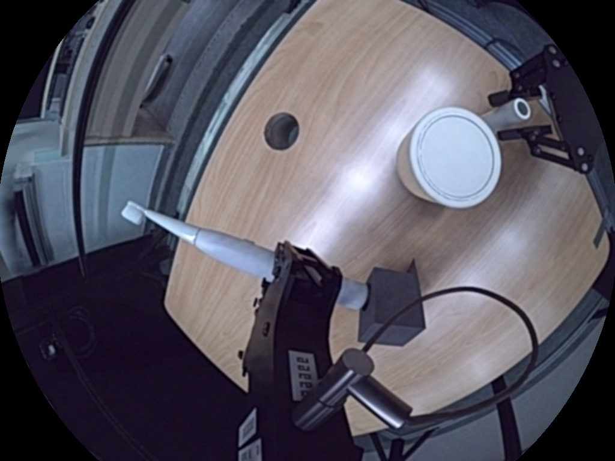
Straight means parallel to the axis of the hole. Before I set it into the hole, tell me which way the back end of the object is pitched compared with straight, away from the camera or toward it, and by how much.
Toward the camera by 15°

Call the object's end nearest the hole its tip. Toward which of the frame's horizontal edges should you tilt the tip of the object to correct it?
Toward the top edge

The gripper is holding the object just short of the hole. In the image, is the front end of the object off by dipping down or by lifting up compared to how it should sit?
down
